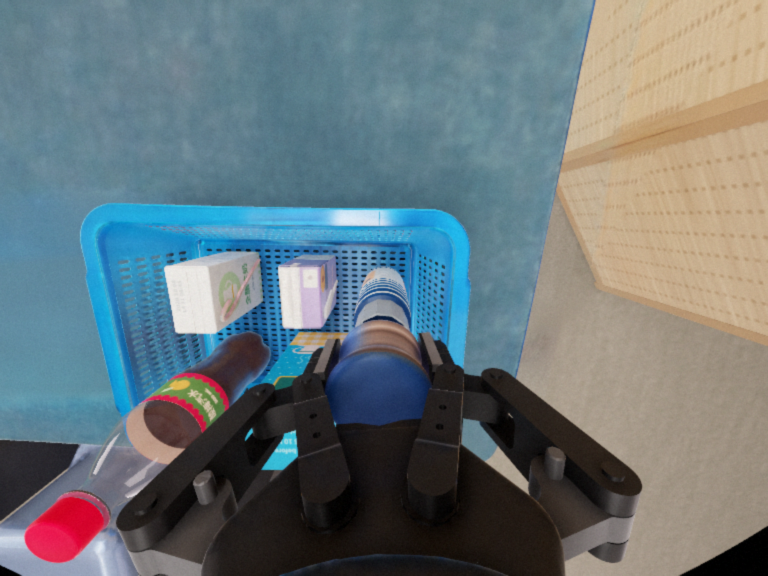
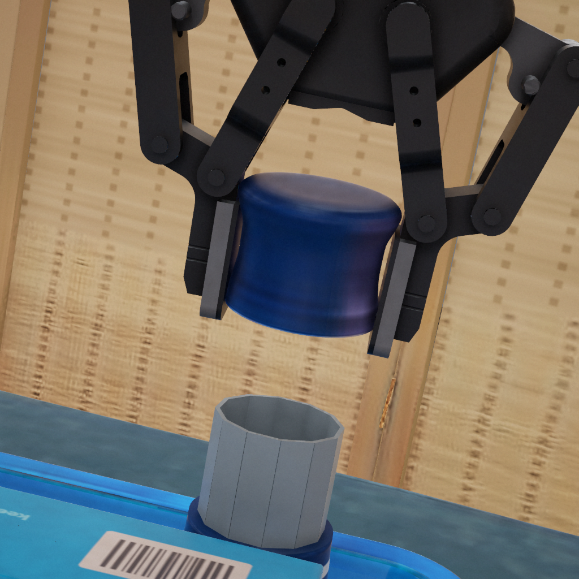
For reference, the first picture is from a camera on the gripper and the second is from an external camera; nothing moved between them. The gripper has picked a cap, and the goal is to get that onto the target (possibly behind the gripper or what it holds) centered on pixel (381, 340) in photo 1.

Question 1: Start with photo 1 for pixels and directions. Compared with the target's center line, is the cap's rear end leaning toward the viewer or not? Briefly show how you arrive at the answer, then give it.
If it were straight, the cap would be seen about 27° from end-on
It's seen about 30° from end-on
Its rear end leans 30 - 27 = 3° away from the viewer, so its leading end points toward the viewer
Answer: no
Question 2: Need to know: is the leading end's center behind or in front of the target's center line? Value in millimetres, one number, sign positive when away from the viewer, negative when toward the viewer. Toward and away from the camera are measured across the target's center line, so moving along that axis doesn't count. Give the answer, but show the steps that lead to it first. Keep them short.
Photo 1: leading end at (380, 357), target at (381, 340)
Photo 2: leading end at (300, 310), target at (280, 417)
Let g be the gap along the axis, d the offset away from photo 1's camera, and s the offset to the right in photo 1
s ≈ -0.6 mm
In photo 1 it looks 9.5 mm out along the axis: 0.41 g + 0.91 d = 9.5
In photo 2 it looks 33.4 mm out along the axis: 0.94 g - 0.33 d - 0.04 s = 33.4
Solving: g = 33.8 mm, d = -4.8 mm
Answer: -4.8
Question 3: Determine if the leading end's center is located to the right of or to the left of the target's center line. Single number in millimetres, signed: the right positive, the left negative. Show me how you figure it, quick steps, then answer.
Leading end at (380, 357), target at (381, 340)
Gap along the axis ≈ 33.7 mm
Pushed straight on, it lands at (381, 334)
Its miss has a component of 0.9 px to the left
Scale that way ≈ 1.45 px/mm
Offset = 0.9 / 1.45 = 0.6 mm
Answer: -0.6
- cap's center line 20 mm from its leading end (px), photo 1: (379, 378)
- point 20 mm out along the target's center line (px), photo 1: (381, 354)
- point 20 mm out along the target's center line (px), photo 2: (291, 356)
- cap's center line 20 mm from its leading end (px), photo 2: (311, 248)
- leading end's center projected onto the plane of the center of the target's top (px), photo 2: (281, 412)
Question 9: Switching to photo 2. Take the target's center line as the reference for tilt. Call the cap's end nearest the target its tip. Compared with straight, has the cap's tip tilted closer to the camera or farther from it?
Farther from the camera.
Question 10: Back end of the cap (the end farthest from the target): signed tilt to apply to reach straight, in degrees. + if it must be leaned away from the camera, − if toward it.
3°
